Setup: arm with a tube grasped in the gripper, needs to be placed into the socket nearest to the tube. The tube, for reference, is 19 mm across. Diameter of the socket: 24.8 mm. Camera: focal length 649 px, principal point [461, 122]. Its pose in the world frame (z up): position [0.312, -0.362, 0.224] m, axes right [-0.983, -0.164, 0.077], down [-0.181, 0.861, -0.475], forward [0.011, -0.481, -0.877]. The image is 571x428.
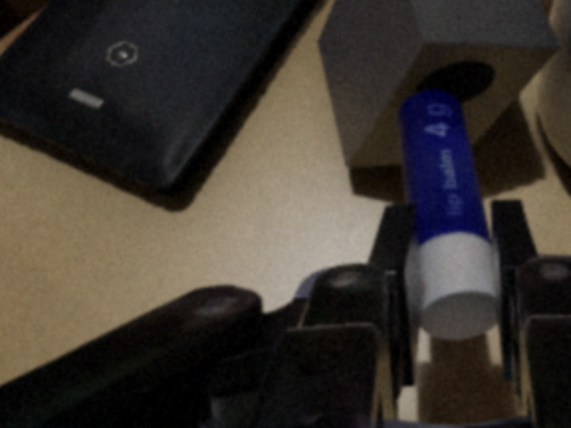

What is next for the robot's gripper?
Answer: Swing the tube's rear end 4° to the right and 23° away from the viewer, pivoting on its leading end. Shift the tube 9.8 mm to the right and 4.3 mm away from the viewer. Then slide it straight in.

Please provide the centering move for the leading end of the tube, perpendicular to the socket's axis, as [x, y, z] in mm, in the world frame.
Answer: [-9.4, -4.5, -2.2]

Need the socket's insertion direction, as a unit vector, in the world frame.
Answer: [0.43, -0.90, 0.00]

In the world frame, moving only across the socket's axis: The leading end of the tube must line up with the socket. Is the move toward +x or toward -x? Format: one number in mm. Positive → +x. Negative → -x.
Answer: -9.4

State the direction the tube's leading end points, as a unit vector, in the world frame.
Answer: [0.26, -0.90, -0.36]
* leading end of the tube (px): [430, 114]
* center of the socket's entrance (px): [455, 85]
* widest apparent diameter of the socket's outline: 82 px
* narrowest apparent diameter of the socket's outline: 40 px
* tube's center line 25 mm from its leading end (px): [439, 176]
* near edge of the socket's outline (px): [450, 64]
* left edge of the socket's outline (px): [416, 97]
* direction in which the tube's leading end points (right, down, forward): [-0.14, -0.65, 0.75]
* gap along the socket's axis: 9.3 mm
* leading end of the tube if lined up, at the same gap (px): [464, 111]
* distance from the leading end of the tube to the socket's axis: 10.7 mm
